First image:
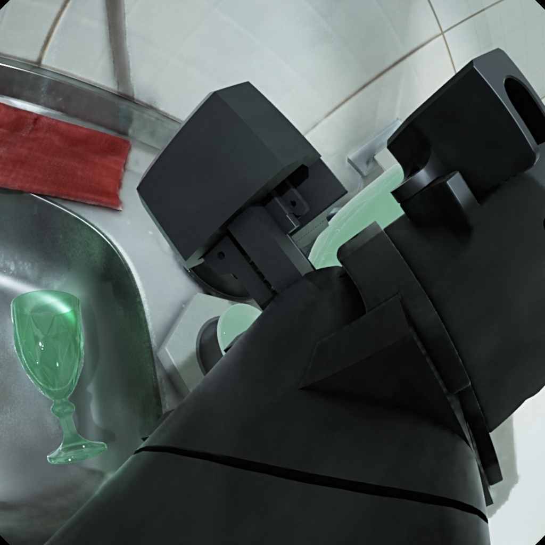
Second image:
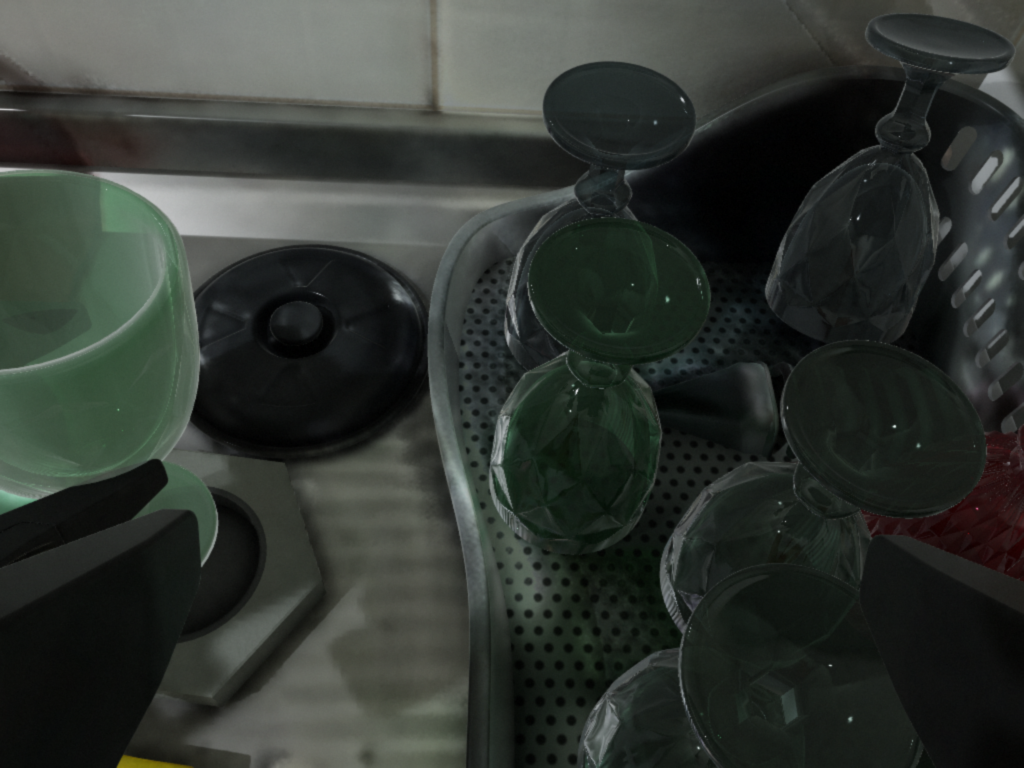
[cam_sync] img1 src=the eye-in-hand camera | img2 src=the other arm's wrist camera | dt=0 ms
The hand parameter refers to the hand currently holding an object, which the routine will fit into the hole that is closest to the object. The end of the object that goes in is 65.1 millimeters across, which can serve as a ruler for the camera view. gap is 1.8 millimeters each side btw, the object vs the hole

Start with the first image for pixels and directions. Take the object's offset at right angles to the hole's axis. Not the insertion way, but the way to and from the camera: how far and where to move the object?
9 mm farther from the camera
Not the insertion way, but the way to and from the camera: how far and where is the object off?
9 mm too close to the camera
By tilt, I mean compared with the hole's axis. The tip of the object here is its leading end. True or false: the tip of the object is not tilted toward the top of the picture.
True
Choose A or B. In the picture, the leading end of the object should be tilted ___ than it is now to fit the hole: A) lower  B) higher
B
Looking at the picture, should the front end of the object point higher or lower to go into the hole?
higher
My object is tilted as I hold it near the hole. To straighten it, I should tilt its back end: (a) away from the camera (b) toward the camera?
b
